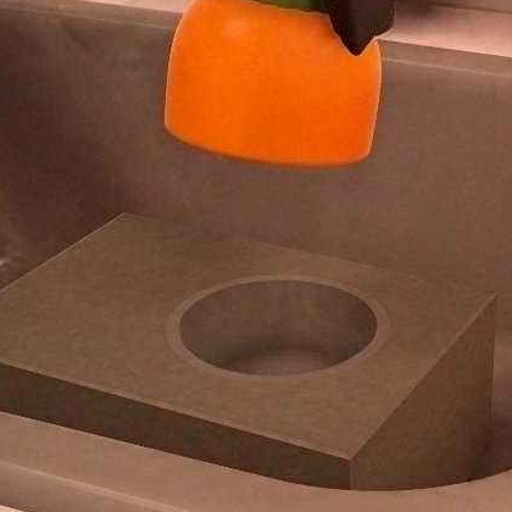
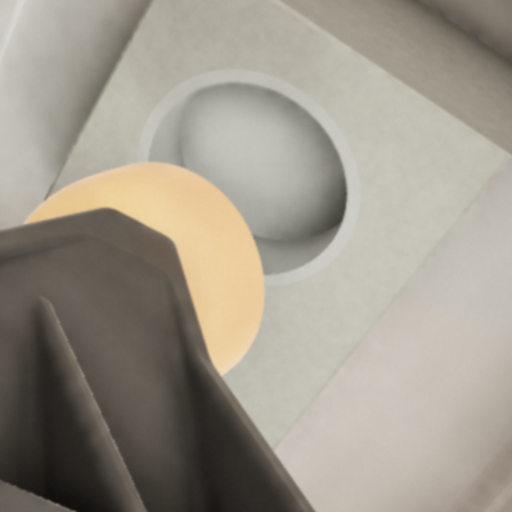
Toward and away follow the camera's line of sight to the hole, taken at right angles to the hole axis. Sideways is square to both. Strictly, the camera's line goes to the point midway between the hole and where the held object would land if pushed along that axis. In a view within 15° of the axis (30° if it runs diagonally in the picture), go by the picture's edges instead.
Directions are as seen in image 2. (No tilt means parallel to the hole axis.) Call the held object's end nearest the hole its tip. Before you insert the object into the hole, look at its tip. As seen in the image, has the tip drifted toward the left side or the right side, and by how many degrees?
The right side, 11 degrees
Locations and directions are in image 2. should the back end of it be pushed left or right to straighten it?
right
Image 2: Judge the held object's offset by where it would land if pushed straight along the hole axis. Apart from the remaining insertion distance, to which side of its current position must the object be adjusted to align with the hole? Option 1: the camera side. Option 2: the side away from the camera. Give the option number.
1
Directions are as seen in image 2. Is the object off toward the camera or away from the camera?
away from the camera
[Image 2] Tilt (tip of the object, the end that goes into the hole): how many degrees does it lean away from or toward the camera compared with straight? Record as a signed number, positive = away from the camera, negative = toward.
3°
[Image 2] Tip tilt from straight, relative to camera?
3° away from the camera.
